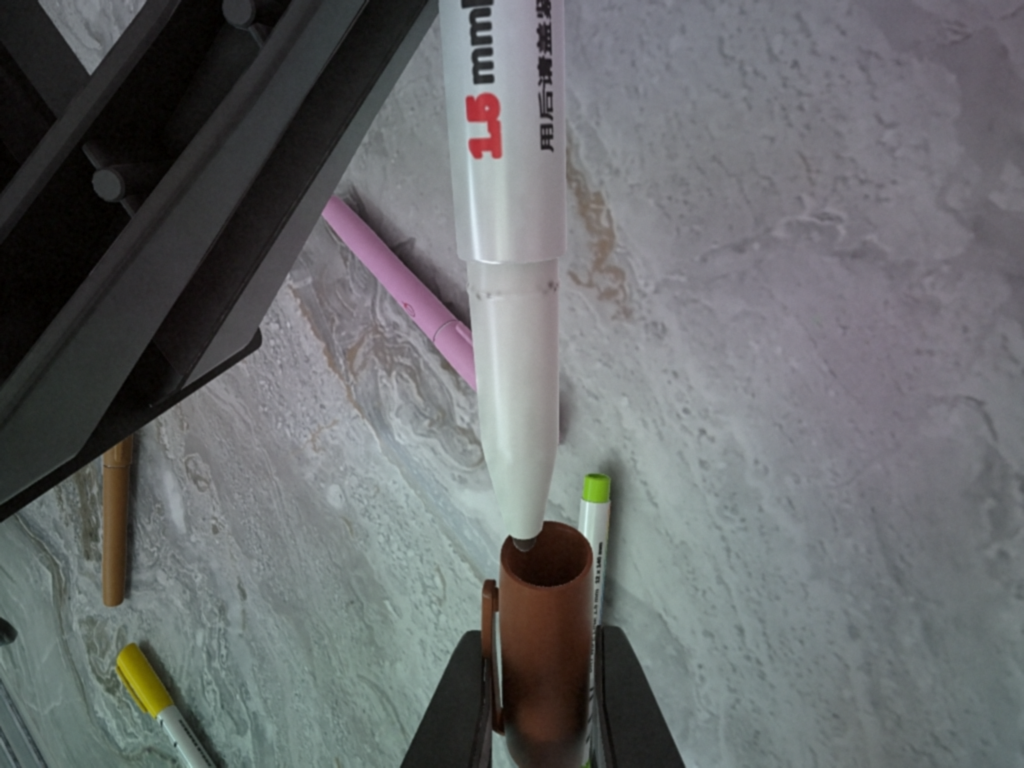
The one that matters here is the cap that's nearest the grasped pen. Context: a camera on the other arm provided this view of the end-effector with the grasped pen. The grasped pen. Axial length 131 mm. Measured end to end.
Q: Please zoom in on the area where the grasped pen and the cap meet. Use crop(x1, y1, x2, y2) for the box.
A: crop(320, 300, 760, 740)
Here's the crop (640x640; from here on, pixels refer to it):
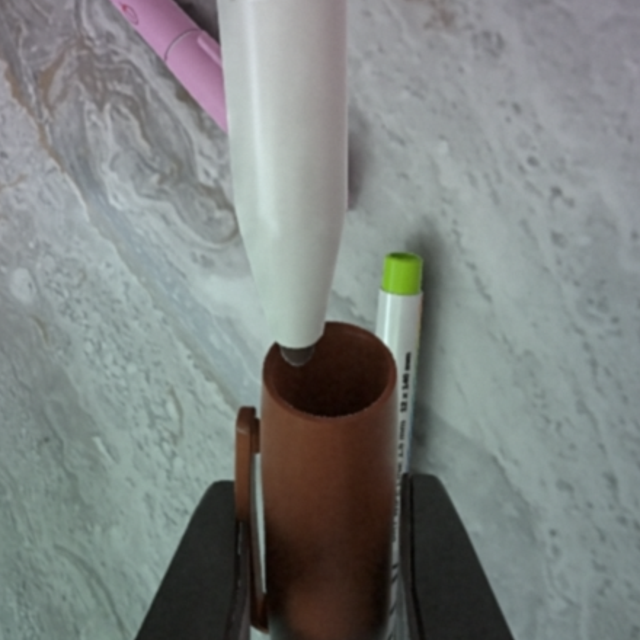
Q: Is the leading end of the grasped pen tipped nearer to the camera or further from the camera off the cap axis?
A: nearer
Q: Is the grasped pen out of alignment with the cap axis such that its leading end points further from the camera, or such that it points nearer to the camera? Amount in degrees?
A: nearer, 14 degrees
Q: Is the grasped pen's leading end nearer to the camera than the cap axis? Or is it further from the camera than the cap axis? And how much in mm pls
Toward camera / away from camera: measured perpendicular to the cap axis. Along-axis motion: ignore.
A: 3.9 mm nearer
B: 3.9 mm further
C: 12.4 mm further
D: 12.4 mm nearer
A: A
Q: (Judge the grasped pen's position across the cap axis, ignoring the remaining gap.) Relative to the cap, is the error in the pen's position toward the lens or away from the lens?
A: Toward the lens
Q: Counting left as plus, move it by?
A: -2.4 mm
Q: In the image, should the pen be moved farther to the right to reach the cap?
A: Yes
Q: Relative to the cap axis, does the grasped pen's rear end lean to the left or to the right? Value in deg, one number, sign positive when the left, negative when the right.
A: 2
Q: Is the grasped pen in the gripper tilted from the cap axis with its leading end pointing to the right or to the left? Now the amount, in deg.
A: right, 2 degrees
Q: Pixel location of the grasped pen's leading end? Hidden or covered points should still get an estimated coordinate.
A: (298, 363)
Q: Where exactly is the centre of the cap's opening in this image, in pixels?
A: (329, 368)
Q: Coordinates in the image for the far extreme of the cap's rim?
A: (328, 325)
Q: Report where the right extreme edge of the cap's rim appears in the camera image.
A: (389, 368)
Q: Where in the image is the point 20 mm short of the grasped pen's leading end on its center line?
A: (286, 106)
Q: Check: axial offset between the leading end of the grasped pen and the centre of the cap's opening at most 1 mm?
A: no
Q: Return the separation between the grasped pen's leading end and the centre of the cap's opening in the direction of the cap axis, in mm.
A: 4.9 mm
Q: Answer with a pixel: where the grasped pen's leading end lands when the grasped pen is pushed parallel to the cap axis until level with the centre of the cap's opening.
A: (298, 407)
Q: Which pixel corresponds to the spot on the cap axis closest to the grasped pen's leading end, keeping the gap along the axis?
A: (329, 324)
